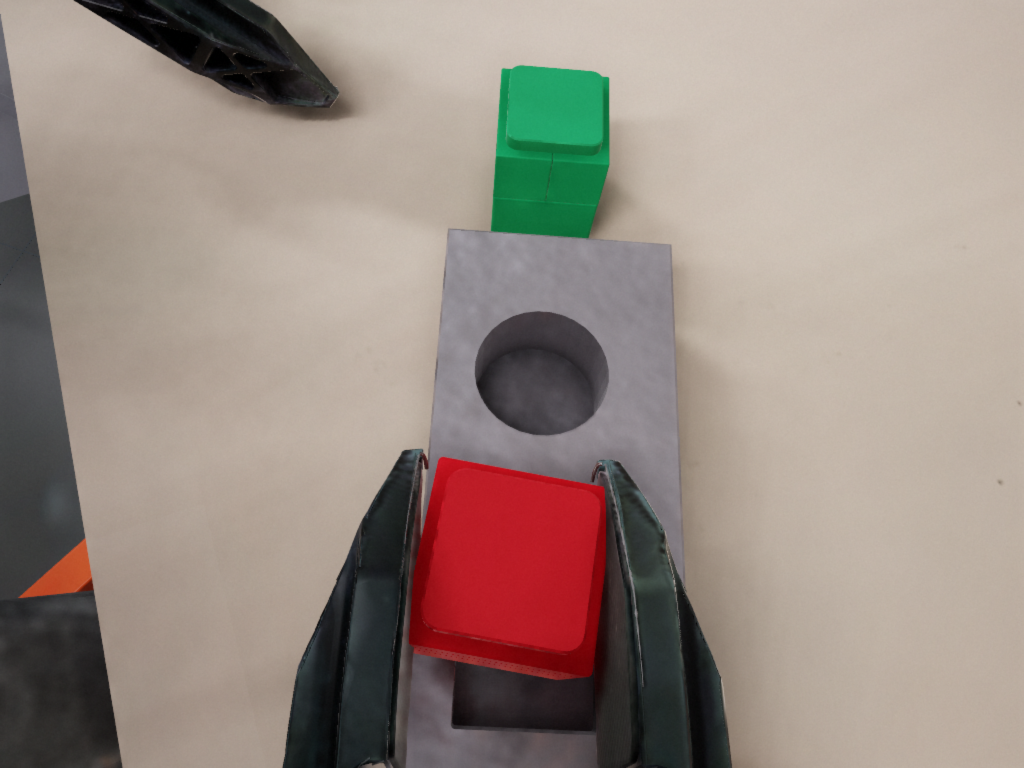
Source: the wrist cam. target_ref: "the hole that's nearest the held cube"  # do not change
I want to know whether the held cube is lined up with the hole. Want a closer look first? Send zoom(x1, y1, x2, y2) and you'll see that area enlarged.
zoom(250, 308, 710, 768)
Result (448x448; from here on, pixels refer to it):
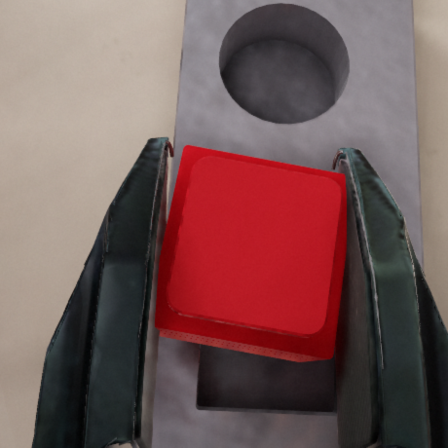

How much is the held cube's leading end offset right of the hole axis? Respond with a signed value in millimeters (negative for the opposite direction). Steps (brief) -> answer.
Leading end at [242, 273], hole at [276, 330]
Gap along the axis ≈ 5.5 mm
Pushed straight in, it lands at [241, 276]
Its miss has a component of 34.8 px left
Scale that way ≈ 4.44 px/mm
Offset = 34.8 / 4.44 = 7.8 mm
So: -7.8

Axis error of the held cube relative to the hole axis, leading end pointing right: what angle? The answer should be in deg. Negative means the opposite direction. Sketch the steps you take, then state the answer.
Leading end at [242, 273]
30 mm back along its center line: [252, 253]
If it were straight, that would be at [250, 252]
The difference has a component of 2.0 px right
At about 5.44 px/mm, that's 2.0 / 5.44 = 0.4 mm
Its tail end leans asin(0.4 / 30) = 1° that way, so its leading end points left
So: -1

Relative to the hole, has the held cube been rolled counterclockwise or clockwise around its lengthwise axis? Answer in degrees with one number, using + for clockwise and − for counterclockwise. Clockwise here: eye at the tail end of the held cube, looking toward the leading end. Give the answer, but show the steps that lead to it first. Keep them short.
Across its leading end, its midline runs from [171, 260] to [313, 286]
Matched to the hole, that would run from [170, 269] to [313, 277]
So it's rolled about 7° clockwise
So: 7

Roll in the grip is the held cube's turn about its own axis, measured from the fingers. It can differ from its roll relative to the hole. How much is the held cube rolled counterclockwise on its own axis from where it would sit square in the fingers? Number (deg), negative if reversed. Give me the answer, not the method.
-8

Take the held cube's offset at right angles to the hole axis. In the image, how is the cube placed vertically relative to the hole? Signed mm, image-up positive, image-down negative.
+11.6 mm

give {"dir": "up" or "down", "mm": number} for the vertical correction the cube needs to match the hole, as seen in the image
{"dir": "down", "mm": 11.6}

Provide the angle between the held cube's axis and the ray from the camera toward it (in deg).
8°

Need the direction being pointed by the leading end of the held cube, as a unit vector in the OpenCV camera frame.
[-0.07, 0.37, 0.93]
